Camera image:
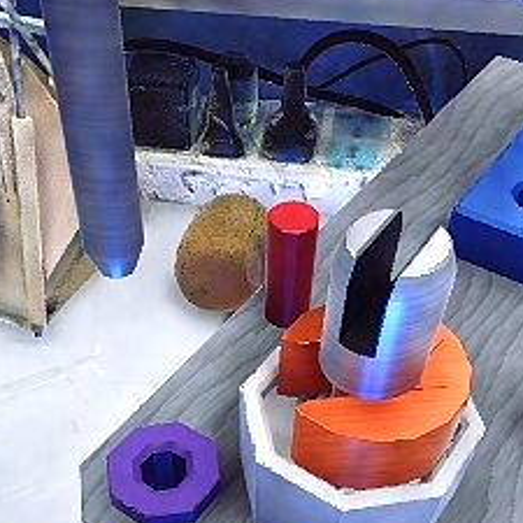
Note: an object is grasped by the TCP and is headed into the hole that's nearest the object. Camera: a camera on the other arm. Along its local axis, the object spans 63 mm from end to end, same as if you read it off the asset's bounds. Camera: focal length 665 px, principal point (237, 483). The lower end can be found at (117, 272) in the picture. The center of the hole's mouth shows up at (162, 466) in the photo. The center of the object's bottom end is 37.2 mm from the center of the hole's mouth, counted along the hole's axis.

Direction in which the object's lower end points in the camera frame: [0.01, 0.73, 0.68]
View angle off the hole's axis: 35 degrees
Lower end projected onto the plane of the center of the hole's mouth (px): (154, 457)
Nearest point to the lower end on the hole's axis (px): (129, 283)
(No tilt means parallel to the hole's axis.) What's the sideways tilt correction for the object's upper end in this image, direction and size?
Left, 3°
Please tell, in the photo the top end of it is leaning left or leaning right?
right
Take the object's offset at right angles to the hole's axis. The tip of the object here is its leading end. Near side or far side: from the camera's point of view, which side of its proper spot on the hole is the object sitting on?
Far side
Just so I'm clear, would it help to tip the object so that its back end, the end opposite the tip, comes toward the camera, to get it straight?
Yes
